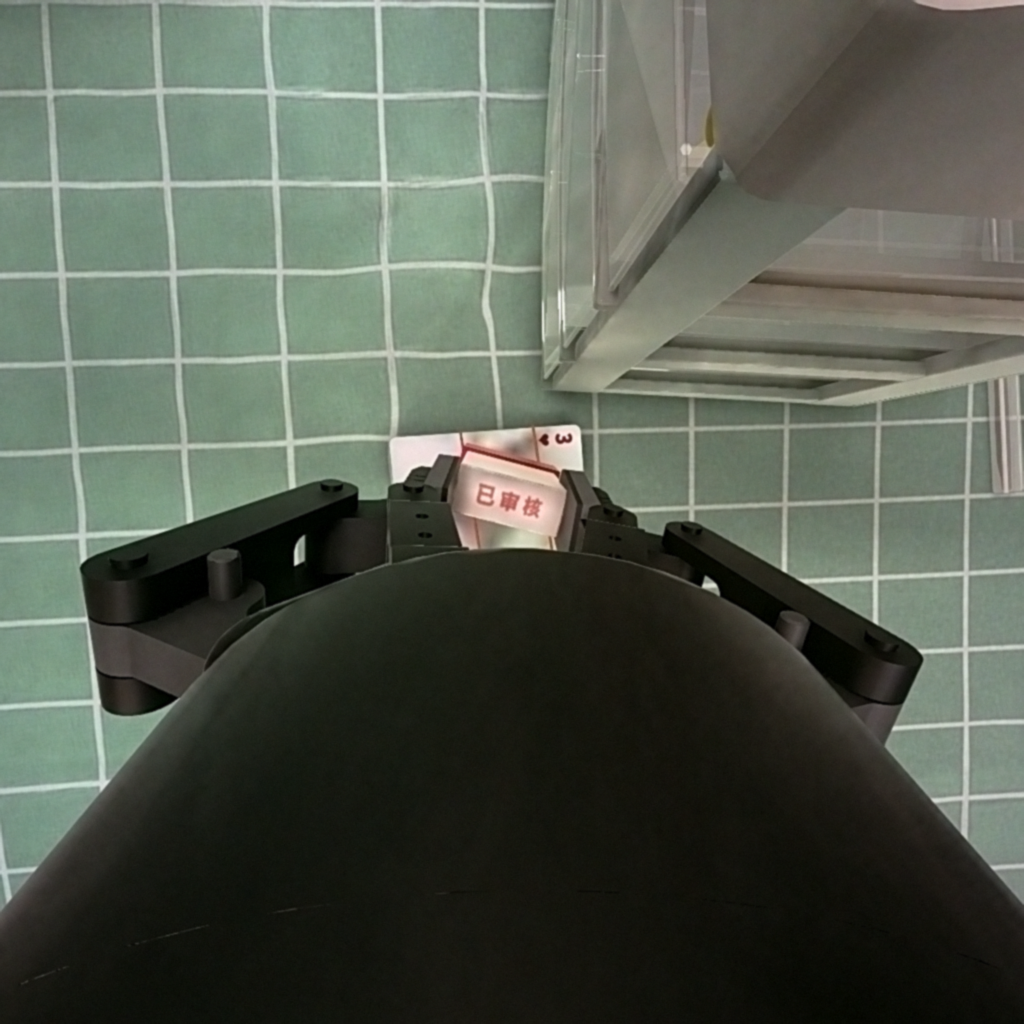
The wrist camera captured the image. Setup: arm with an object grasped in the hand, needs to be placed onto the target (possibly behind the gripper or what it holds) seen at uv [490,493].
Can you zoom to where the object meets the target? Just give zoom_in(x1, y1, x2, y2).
zoom_in(290, 310, 690, 710)
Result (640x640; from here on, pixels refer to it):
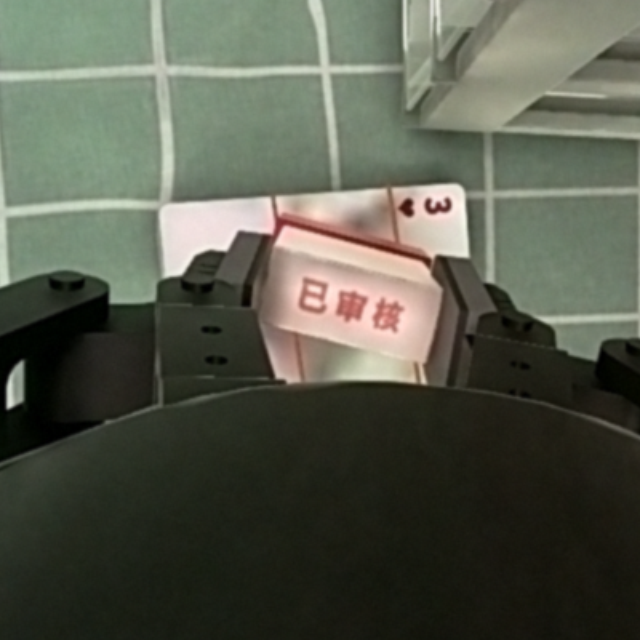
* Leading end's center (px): (344,263)
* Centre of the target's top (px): (321,294)
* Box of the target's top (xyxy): [157, 177, 479, 410]
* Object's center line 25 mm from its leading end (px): (346,277)
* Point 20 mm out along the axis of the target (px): (322,296)
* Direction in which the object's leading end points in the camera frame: [-0.03, -0.19, 0.98]
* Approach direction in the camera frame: [-0.05, -0.06, 1.00]
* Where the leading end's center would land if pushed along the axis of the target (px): (341,264)
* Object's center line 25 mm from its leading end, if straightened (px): (348,263)

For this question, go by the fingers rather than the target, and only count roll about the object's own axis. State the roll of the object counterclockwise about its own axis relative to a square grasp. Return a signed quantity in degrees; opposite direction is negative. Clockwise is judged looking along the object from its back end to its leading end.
-7.9

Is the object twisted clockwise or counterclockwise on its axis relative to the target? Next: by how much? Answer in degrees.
19.4 deg clockwise

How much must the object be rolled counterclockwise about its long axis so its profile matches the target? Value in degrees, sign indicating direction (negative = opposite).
+19.4

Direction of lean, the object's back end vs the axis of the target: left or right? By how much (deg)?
1.2 deg left

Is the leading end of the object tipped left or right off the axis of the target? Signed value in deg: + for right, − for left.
+1.2

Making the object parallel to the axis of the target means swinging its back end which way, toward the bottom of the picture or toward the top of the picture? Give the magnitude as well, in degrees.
7.3 deg up

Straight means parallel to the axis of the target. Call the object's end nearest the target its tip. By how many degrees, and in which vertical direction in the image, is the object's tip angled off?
7.3° up

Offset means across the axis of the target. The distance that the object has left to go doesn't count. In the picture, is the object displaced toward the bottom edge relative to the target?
No

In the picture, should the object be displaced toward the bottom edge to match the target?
Yes
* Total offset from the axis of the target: 10.1 mm
